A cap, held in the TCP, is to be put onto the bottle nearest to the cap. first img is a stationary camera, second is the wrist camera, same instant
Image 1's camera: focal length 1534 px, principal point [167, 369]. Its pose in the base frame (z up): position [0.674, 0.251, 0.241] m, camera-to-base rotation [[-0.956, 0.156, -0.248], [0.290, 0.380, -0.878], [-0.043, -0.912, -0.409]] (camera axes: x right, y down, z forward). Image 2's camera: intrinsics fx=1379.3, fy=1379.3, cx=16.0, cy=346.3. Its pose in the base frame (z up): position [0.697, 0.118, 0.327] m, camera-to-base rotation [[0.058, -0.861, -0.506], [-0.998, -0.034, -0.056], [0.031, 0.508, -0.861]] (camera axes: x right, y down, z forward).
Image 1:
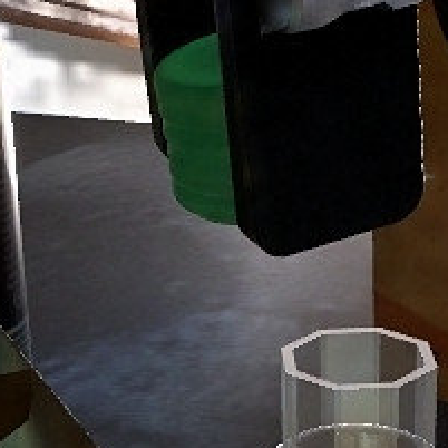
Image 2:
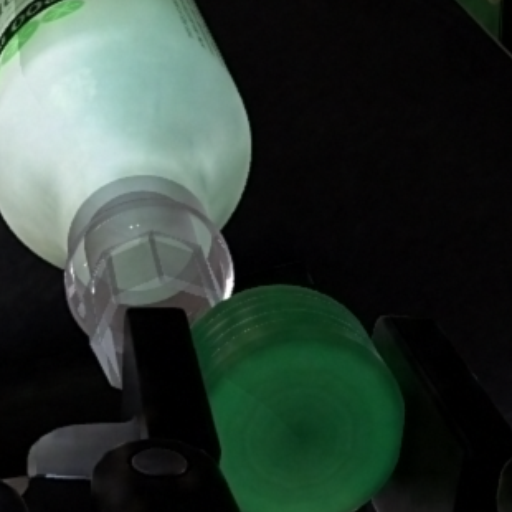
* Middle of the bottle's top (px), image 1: [357, 357]
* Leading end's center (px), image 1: [275, 187]
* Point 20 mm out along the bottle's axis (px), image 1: [358, 206]
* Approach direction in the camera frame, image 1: [0.04, 0.91, 0.41]
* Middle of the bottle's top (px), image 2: [163, 339]
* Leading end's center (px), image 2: [270, 377]
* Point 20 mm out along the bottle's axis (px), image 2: [182, 419]
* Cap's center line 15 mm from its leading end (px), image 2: [293, 426]
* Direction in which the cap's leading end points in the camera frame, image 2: [0.00, -0.35, 0.93]
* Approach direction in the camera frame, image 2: [-0.03, -0.51, 0.86]
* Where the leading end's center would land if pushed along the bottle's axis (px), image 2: [242, 298]
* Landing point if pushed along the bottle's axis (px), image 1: [278, 336]
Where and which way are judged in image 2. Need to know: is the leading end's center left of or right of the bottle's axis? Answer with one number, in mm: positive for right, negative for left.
12
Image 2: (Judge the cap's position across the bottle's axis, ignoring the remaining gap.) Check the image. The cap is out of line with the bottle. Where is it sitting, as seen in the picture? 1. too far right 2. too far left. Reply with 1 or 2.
1
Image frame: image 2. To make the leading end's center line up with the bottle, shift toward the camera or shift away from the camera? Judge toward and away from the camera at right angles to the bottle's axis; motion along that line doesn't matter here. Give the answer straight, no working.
Away
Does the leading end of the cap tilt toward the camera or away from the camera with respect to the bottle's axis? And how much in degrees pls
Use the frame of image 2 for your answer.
Away, 10°
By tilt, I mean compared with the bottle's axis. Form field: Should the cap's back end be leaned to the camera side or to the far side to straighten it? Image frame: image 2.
The back end should be leaned 10° to the far side.
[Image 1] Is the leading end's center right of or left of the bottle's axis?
Left
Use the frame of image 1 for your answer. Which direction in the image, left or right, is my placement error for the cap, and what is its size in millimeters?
Left, 10 mm
